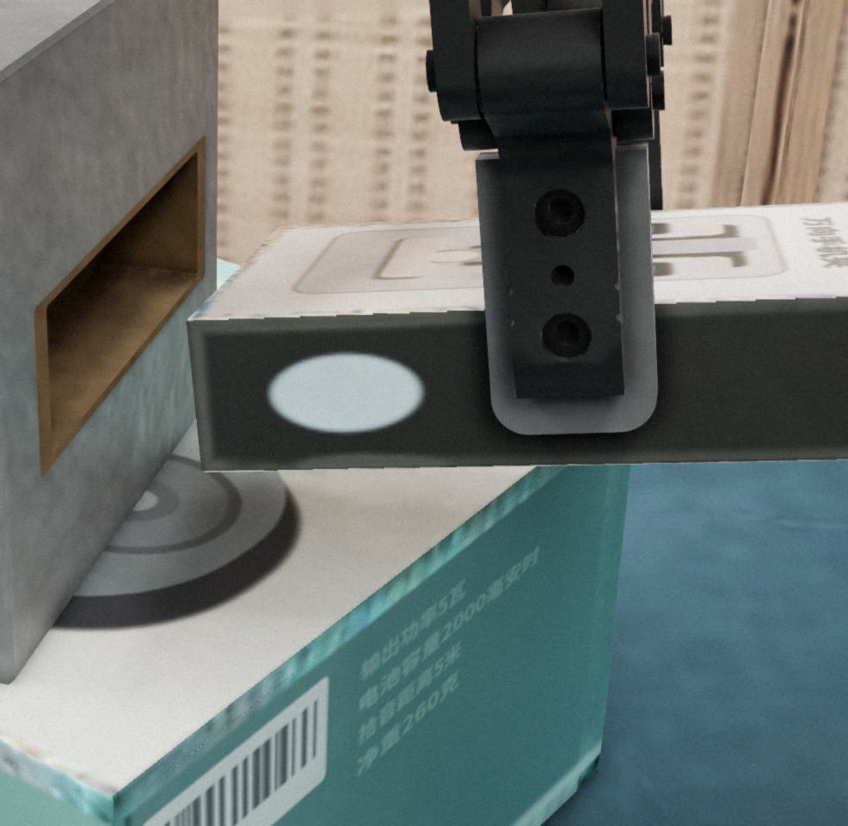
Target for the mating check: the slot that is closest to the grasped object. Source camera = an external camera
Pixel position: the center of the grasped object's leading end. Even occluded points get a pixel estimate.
[242, 337]
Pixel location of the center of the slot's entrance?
[130, 289]
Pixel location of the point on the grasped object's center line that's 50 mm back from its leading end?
[556, 325]
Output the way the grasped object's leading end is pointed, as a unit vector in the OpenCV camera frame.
[-0.98, 0.03, 0.19]
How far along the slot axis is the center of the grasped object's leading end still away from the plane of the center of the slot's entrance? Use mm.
20.1 mm
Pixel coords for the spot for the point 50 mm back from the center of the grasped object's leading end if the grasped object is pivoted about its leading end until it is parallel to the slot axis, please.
[553, 379]
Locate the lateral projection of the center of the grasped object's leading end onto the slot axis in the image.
[249, 305]
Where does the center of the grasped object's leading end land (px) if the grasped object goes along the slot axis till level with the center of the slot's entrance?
[124, 321]
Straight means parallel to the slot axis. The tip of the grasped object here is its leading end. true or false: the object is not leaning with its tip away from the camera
true
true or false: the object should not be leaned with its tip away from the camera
false
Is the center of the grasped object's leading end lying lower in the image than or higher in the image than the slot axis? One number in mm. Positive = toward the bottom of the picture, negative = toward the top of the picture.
5.2
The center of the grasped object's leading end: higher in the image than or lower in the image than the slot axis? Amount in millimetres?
lower, 5.2 mm
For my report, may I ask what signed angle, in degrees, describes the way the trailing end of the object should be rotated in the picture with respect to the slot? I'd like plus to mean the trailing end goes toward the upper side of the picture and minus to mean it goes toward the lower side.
-10°
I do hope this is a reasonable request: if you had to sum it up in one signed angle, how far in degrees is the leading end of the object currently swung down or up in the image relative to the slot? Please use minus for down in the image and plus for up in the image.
-10°
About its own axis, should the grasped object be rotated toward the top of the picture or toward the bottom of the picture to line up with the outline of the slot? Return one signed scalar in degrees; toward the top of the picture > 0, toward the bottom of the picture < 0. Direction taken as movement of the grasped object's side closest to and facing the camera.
-10
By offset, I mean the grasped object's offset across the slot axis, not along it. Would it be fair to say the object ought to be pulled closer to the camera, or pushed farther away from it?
pushed
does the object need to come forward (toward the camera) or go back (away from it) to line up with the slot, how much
back, 1.3 mm
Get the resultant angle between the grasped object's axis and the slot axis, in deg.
10°
